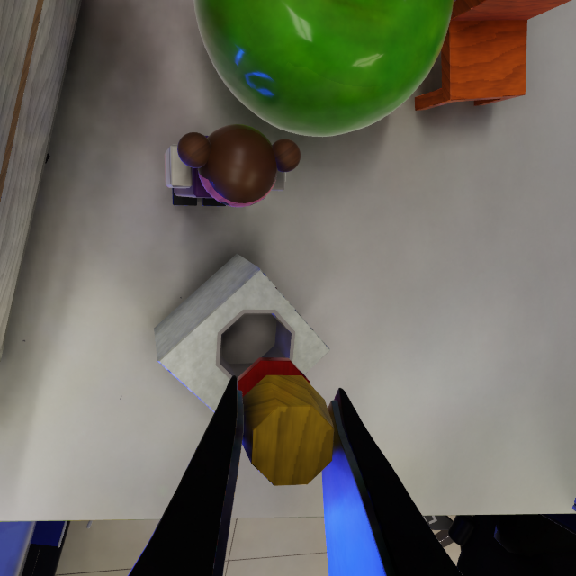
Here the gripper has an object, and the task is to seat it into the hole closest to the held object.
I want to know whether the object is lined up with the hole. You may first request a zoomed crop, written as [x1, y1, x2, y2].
[150, 280, 420, 550]
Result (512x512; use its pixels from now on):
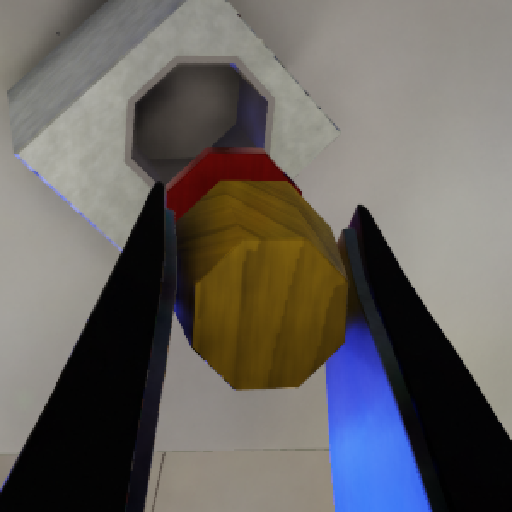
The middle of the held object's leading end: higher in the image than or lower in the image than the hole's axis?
Lower
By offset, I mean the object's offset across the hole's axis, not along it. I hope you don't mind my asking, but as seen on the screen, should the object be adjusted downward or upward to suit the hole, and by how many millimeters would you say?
Upward, 2 mm
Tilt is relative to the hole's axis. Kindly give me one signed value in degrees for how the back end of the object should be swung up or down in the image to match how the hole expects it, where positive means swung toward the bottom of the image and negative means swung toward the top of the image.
+7°
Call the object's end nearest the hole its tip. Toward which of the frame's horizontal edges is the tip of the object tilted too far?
Toward the bottom edge
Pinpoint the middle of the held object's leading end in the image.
(230, 212)
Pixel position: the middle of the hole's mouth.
(201, 129)
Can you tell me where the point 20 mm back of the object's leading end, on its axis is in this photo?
(249, 259)
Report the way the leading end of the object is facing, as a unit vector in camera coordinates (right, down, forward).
[-0.16, -0.09, 0.98]
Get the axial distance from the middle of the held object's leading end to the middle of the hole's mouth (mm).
33
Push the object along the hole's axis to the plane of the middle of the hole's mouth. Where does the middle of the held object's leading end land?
(183, 139)
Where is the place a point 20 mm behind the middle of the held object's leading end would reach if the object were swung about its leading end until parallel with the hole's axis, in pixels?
(271, 274)
